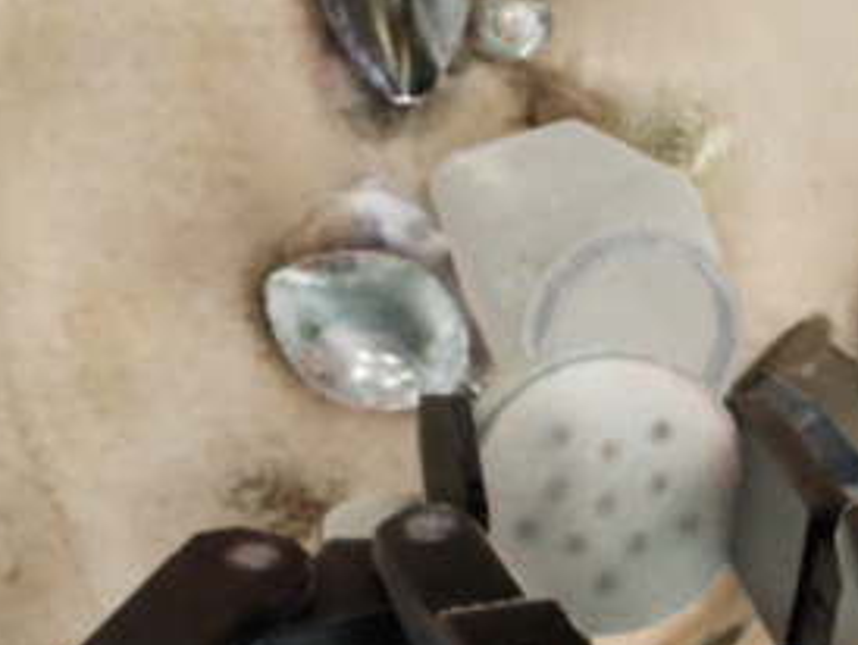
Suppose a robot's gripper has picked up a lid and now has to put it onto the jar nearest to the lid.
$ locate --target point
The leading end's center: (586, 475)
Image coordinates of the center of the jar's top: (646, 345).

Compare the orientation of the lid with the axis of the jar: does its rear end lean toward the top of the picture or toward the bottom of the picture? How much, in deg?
Up, 12°
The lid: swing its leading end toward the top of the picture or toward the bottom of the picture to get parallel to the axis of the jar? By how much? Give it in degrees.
Up, 12°
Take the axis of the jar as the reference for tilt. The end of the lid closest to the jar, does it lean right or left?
It leans right.
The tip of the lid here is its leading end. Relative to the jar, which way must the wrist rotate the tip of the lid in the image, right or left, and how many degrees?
Left, 3 degrees
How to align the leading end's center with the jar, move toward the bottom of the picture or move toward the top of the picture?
Up
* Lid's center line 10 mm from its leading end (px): (599, 490)
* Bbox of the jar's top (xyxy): [542, 240, 745, 444]
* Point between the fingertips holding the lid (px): (591, 456)
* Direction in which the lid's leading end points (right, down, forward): [-0.04, -0.16, 0.99]
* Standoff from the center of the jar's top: 23.7 mm
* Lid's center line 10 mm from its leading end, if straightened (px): (602, 505)
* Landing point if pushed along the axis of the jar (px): (553, 417)
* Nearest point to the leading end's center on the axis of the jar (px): (691, 395)
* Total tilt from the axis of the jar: 13°
